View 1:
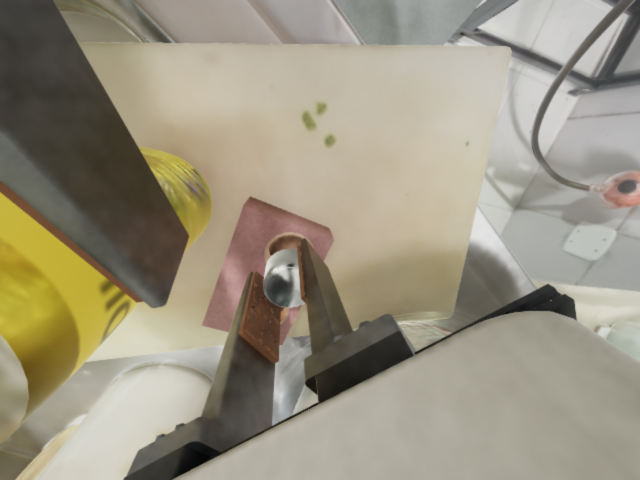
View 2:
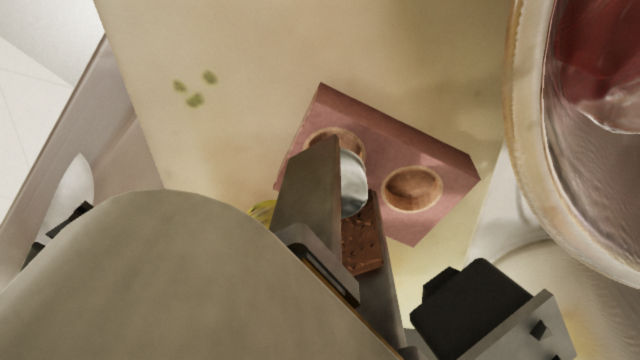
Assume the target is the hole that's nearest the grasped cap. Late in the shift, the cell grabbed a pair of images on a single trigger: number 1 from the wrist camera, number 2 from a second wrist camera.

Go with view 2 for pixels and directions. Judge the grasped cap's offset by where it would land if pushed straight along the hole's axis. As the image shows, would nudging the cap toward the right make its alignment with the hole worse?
Yes
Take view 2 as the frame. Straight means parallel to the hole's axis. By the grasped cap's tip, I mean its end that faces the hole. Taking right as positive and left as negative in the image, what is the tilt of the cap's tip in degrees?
-3.8°
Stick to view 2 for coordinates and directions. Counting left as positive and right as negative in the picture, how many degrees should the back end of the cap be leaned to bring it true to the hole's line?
3.8°
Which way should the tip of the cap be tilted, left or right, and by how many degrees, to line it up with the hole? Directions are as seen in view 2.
Right, 3.8 degrees
